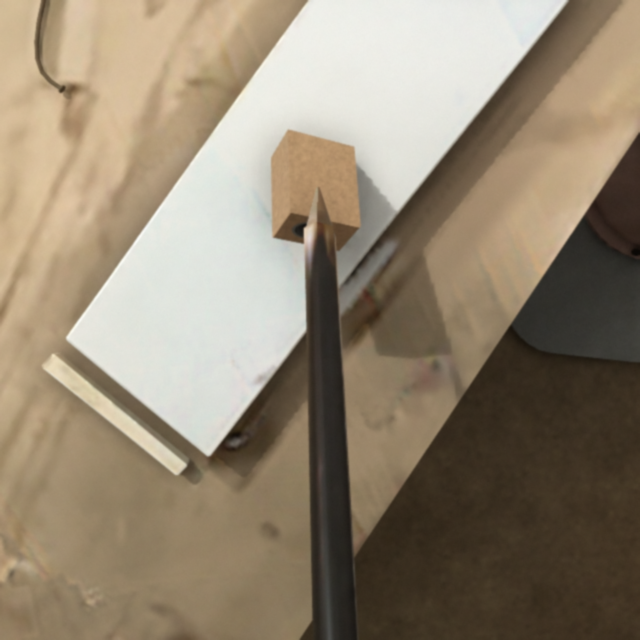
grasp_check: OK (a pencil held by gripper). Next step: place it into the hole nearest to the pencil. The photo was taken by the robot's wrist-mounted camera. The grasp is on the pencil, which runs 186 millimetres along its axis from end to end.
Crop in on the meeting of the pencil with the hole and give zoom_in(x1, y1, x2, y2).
zoom_in(210, 70, 460, 320)
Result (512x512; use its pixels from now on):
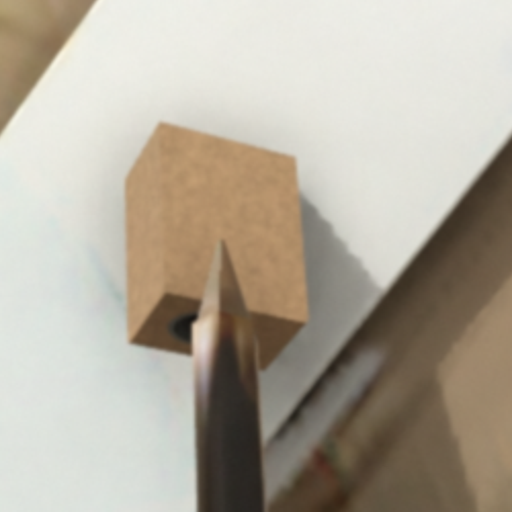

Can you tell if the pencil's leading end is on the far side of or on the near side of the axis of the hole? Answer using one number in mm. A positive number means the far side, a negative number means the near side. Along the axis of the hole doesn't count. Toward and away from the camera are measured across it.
-19.7

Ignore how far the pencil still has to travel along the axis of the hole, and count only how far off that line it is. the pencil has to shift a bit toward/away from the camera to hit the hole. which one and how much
away, 19.7 mm

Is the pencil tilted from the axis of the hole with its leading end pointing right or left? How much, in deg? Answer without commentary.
1° right

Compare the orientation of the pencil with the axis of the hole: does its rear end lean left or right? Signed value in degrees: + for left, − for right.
1

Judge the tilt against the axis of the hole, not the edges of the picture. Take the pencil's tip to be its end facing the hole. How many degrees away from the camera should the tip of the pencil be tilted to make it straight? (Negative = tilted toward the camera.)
-10°

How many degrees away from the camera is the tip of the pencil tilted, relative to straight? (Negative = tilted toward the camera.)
10°
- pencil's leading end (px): [221, 240]
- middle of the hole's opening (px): [199, 328]
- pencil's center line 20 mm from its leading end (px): [226, 364]
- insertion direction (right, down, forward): [-0.04, -0.90, 0.44]
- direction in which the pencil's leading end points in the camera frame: [-0.03, -0.81, 0.59]
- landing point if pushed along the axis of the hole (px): [221, 238]
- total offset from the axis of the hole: 20.0 mm
